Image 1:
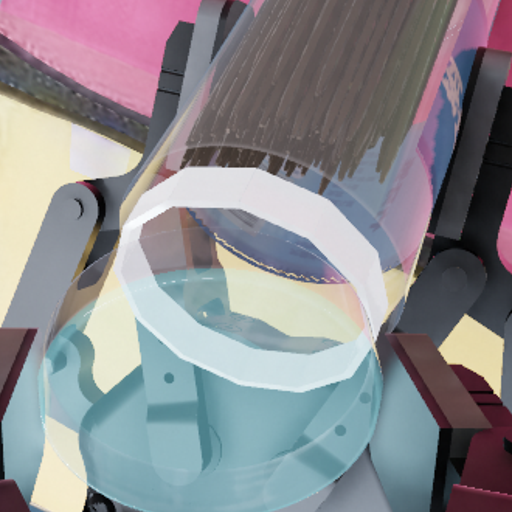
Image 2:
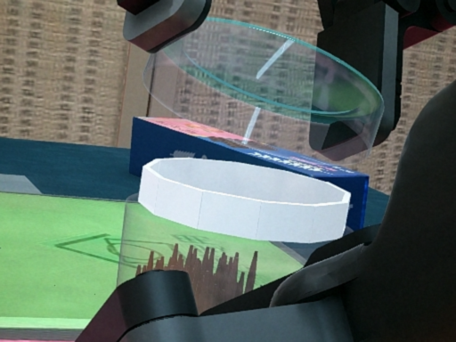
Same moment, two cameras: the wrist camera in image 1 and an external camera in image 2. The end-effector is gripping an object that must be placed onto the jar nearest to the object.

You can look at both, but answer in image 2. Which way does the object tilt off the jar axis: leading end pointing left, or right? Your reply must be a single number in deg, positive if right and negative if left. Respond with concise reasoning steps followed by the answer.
Leading end at (254, 118)
10 mm back along its center line: (268, 79)
If it were straight, that would be at (261, 75)
The difference has a component of 7.8 px right
At about 4.39 px/mm, that's 7.8 / 4.39 = 1.8 mm
Its tail end leans asin(1.8 / 10) = 10° that way, so its leading end points left
Final answer: -10
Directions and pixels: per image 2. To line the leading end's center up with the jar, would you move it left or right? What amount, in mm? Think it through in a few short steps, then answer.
Leading end at (254, 118), jar at (248, 179)
Gap along the axis ≈ 14.0 mm
Pushed straight on, it lands at (245, 179)
Its miss has a component of 2.8 px left
Scale that way ≈ 4.36 px/mm
Offset = 2.8 / 4.36 = 0.6 mm
Final answer: right, 0.6 mm
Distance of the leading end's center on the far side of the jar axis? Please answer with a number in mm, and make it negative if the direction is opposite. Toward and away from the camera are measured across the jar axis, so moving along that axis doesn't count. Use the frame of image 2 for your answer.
0.0
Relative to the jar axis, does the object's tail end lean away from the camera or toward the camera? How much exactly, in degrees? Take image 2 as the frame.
away, 22 degrees
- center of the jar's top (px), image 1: (239, 304)
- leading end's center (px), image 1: (208, 361)
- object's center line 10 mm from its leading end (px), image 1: (209, 403)
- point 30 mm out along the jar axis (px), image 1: (175, 439)
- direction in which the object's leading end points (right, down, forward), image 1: [0.01, -0.65, 0.76]
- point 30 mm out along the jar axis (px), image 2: (267, 49)
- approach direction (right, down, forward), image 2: [-0.15, 0.98, 0.16]
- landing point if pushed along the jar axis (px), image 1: (236, 301)
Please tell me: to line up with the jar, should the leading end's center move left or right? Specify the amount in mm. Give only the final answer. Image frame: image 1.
right, 0.6 mm
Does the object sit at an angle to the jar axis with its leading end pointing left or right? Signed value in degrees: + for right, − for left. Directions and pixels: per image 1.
-18
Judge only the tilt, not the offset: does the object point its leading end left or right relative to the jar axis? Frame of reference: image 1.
left
